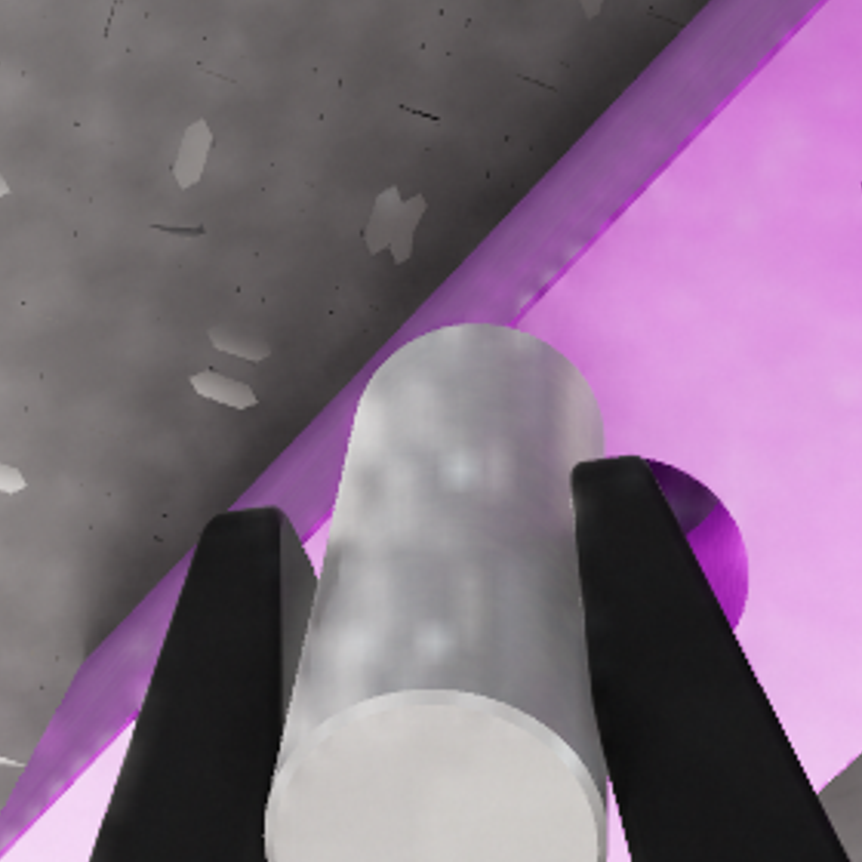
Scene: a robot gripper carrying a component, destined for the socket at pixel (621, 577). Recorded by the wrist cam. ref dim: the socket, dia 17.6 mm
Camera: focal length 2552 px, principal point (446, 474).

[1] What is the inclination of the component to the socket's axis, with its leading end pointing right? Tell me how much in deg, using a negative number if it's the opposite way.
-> -1
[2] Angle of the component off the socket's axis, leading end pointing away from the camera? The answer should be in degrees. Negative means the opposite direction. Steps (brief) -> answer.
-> Leading end at (479, 439)
30 mm back along its center line: (455, 656)
If it were straight, that would be at (446, 606)
The difference has a component of 49.7 px away from the camera
At about 17.58 px/mm, that's 49.7 / 17.58 = 2.8 mm
Its rear end leans asin(2.8 / 30) = 5° that way, so its leading end points toward the camera
Answer: -5
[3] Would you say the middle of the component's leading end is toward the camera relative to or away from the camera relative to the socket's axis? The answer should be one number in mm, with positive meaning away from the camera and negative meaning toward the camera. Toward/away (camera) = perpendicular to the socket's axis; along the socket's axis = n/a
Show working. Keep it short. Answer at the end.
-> Leading end at (479, 439), socket at (621, 577)
Gap along the axis ≈ 10.7 mm
Pushed straight in, it lands at (488, 392)
Its miss has a component of 171.2 px toward the camera
Scale that way ≈ 13.85 px/mm
Offset = 171.2 / 13.85 = 12.4 mm
Answer: -12.4
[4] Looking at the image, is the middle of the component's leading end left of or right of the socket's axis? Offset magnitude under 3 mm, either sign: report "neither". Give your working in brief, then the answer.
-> Leading end at (479, 439), socket at (621, 577)
Gap along the axis ≈ 10.7 mm
Pushed straight in, it lands at (488, 392)
Its miss has a component of 149.8 px left
Scale that way ≈ 14.6 px/mm
Offset = 149.8 / 14.6 = 10.3 mm
Answer: left
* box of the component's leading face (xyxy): [354, 321, 605, 552]
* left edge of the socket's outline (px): (495, 564)
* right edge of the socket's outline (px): (748, 589)
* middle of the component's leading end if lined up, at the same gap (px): (620, 634)
